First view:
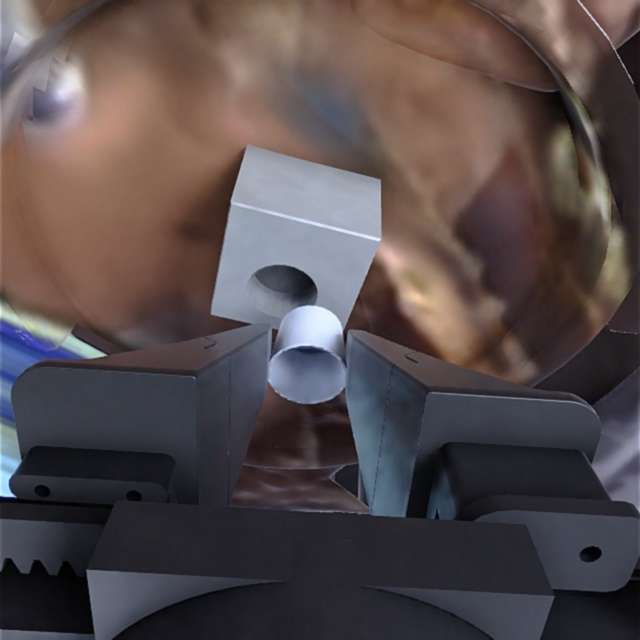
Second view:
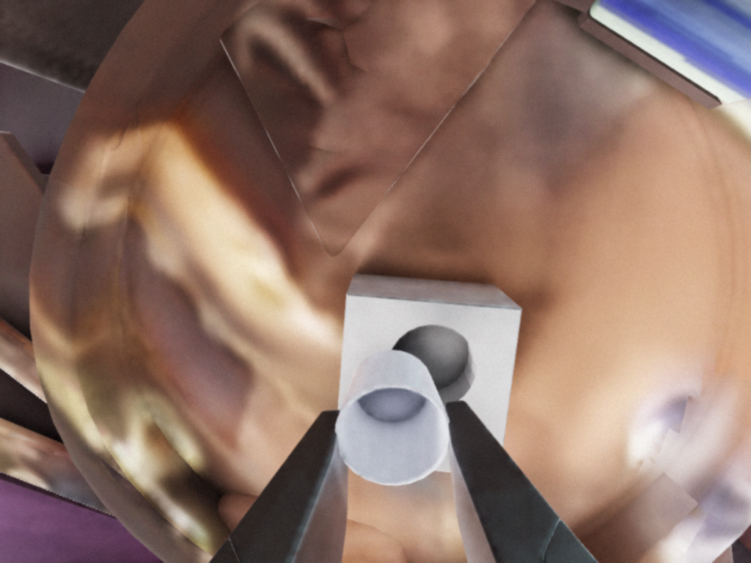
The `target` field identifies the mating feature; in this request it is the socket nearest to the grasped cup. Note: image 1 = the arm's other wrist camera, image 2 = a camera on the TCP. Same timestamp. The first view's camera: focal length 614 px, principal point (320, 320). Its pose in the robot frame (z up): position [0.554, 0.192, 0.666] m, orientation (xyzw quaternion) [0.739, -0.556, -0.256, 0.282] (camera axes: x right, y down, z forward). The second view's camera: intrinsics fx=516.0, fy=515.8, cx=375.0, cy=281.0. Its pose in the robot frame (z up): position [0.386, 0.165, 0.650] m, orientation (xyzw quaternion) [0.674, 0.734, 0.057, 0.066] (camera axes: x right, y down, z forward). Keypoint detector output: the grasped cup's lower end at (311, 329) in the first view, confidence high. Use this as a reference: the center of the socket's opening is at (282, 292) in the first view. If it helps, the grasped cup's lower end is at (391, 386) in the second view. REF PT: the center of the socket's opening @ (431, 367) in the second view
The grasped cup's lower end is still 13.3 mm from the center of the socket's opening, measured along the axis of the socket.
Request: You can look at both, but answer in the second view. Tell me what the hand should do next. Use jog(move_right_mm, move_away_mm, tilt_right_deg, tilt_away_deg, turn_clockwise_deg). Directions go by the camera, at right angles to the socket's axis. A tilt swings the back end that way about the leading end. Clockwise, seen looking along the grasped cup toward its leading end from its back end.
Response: jog(10.0, 1.7, 1, -7, 0)
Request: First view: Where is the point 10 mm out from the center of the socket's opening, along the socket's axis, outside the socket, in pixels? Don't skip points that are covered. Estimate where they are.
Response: (278, 315)
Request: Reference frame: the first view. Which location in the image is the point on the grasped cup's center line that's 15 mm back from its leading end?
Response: (308, 364)
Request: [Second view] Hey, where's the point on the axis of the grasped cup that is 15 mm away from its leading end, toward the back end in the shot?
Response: (392, 423)
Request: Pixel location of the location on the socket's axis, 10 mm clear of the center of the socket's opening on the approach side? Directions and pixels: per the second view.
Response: (435, 382)
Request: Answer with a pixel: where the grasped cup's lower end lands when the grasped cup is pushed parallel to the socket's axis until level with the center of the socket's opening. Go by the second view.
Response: (391, 366)
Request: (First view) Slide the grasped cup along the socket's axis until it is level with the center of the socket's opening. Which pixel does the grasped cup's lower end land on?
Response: (314, 298)
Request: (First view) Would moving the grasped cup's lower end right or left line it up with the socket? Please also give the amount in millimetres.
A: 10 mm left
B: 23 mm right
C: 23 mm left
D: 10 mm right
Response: A
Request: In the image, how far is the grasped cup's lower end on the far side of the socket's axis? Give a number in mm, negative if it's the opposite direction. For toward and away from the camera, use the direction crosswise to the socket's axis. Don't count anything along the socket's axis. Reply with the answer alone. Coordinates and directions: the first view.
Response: 1
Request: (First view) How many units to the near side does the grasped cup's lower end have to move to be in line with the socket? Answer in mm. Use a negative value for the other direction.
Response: 1
